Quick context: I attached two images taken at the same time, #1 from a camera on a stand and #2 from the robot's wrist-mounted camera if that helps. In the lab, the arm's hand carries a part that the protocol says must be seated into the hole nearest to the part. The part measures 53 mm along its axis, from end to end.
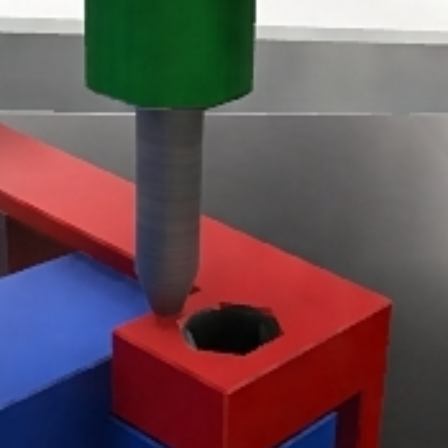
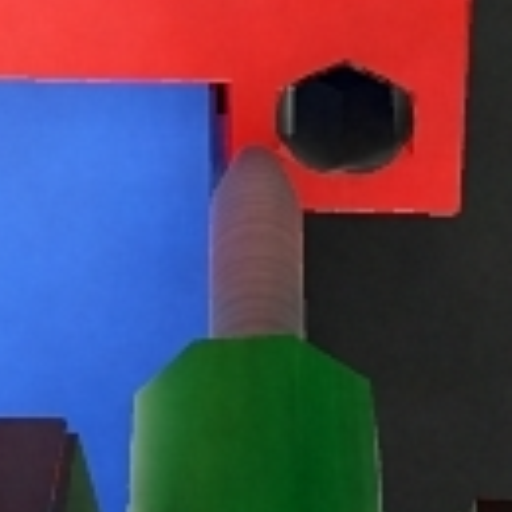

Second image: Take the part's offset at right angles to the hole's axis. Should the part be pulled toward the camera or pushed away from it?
pulled

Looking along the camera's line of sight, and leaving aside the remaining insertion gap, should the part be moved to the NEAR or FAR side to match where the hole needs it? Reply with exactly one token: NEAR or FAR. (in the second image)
NEAR

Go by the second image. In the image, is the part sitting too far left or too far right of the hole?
Left
